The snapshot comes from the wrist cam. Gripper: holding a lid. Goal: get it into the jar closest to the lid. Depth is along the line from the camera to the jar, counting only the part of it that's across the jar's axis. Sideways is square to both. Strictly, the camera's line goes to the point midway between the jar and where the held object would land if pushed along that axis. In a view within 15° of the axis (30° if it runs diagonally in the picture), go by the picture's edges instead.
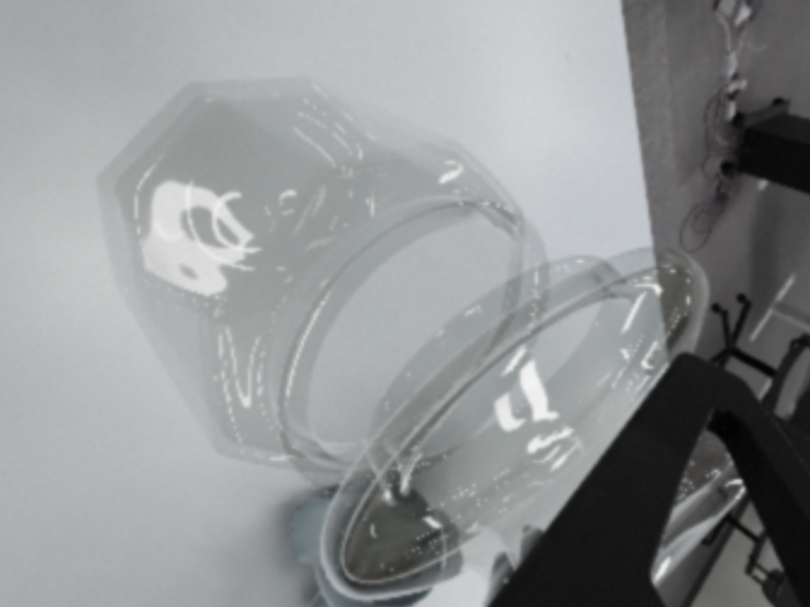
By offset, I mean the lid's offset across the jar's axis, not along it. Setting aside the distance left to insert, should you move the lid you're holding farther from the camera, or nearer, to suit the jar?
Farther

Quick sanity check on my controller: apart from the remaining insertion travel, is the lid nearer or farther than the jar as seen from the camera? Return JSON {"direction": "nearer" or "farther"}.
{"direction": "nearer"}

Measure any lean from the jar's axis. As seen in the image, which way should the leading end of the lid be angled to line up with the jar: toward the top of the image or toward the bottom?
bottom
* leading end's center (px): (503, 363)
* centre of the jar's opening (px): (442, 347)
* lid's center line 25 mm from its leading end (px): (568, 450)
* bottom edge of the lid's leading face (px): (383, 466)
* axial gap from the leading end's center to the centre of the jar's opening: 36.5 mm
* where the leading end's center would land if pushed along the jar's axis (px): (416, 296)
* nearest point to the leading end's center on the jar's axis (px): (524, 415)
